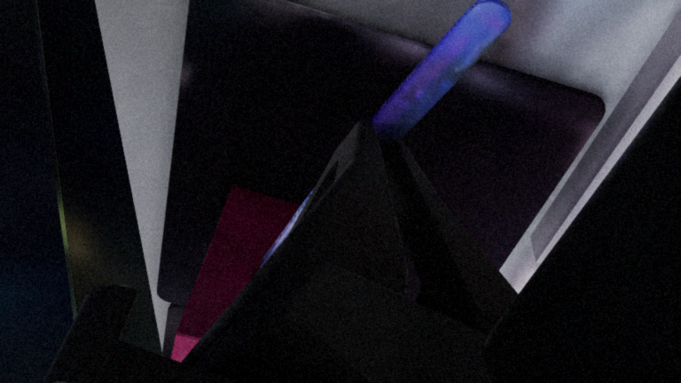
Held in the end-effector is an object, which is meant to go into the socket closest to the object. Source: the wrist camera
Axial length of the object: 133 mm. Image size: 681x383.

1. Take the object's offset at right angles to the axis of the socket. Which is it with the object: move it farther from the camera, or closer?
Move it closer to the camera, 3.3 mm.

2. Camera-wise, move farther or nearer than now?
Nearer

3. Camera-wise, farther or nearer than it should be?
Farther

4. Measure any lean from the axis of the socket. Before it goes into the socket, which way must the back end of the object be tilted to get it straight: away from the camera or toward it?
The back end must be tilted 9.6° away from the camera.

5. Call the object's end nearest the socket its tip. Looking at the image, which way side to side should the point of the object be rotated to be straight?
Right

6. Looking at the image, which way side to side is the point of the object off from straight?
Left

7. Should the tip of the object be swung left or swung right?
It should be swung right.
